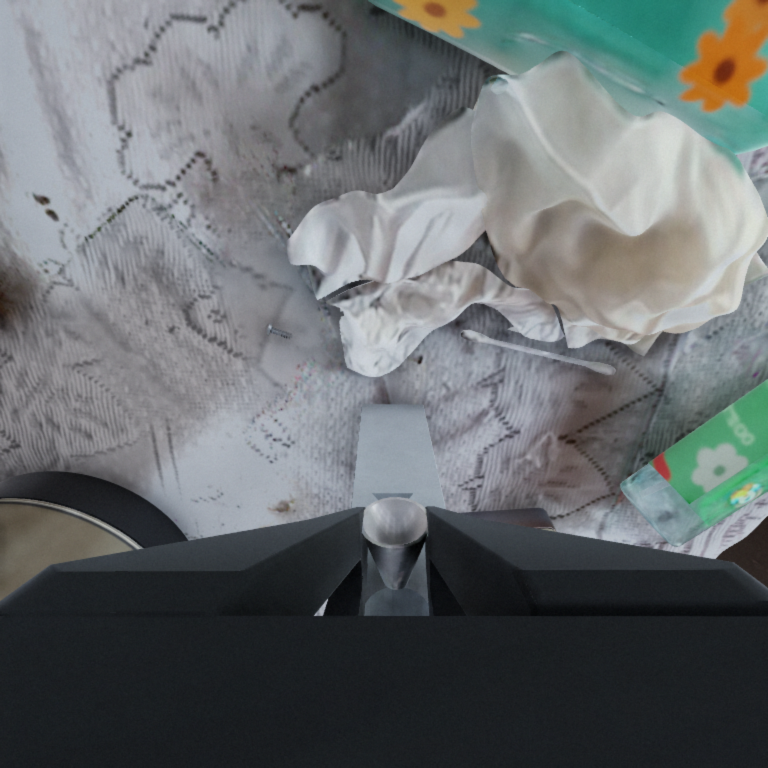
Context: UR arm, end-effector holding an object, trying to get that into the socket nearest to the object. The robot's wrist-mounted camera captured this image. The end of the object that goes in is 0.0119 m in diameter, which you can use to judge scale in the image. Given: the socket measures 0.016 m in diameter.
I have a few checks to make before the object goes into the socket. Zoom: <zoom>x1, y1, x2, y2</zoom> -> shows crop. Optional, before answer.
<zoom>310, 480, 510, 680</zoom>
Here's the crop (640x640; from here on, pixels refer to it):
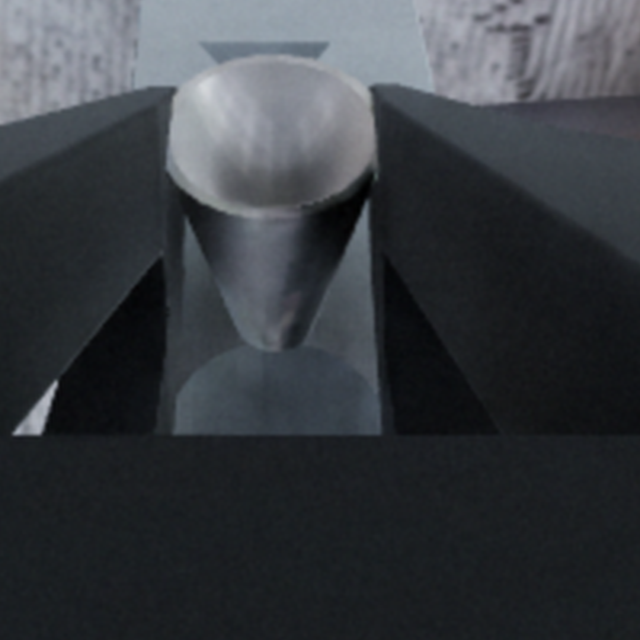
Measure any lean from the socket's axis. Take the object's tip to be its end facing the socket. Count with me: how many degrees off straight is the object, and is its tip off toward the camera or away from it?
4 degrees, away from the camera.
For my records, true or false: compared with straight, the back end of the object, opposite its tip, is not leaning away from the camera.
True
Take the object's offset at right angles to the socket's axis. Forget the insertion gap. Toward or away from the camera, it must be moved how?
Toward the camera
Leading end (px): (274, 322)
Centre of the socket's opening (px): (279, 430)
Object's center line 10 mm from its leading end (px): (275, 223)
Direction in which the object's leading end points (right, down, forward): [0.01, 0.91, 0.43]
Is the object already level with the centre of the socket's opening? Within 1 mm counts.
No
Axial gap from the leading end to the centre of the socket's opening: 4.6 mm
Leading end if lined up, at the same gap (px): (280, 382)
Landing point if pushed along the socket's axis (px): (273, 368)
